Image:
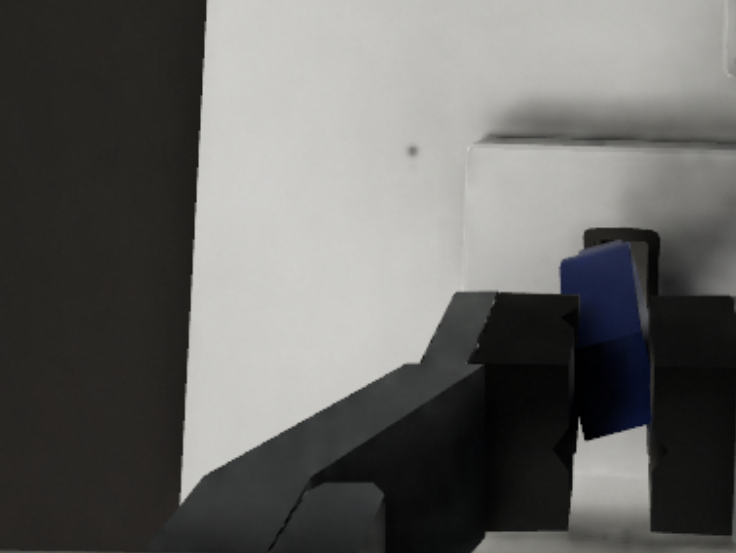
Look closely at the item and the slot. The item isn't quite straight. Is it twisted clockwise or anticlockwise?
anticlockwise

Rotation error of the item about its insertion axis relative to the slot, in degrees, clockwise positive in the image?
-16

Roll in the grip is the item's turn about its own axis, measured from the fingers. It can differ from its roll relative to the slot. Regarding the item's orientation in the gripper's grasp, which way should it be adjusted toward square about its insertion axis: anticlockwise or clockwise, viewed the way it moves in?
Clockwise

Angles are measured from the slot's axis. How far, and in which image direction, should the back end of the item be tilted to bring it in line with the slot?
3° to the left

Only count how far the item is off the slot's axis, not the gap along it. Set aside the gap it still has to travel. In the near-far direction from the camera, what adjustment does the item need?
Move it farther from the camera.
